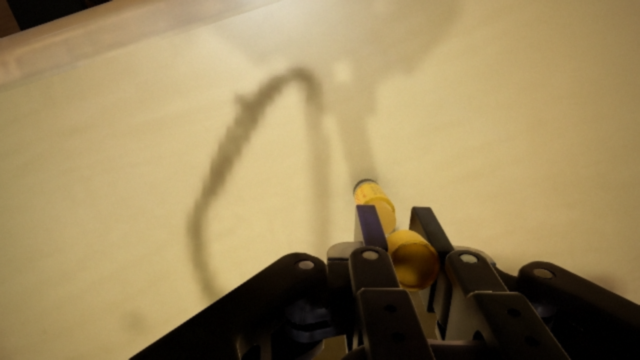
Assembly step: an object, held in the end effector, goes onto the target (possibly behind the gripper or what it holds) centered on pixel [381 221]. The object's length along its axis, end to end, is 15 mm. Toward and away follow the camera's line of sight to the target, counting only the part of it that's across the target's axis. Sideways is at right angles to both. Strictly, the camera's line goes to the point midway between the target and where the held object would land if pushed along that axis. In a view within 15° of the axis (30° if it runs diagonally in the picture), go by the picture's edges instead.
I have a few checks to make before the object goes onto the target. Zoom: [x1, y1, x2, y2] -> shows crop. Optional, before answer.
[360, 200, 470, 310]
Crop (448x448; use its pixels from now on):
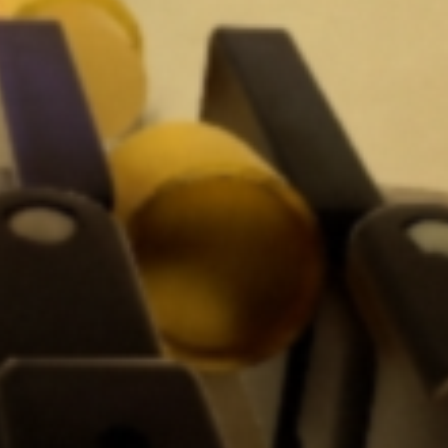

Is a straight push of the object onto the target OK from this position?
Not yet. Tilt the object's tail end 3° left and 2° away from the camera, pivoting on its leading end. Shift the object 1.9 mm left and 4.6 mm towards the camera. Then guide it straight on.
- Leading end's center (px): (179, 214)
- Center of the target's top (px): (87, 86)
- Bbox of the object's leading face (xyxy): [83, 120, 275, 308]
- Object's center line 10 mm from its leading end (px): (206, 249)
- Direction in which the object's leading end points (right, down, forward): [-0.01, -0.09, 1.00]
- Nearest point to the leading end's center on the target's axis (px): (131, 175)
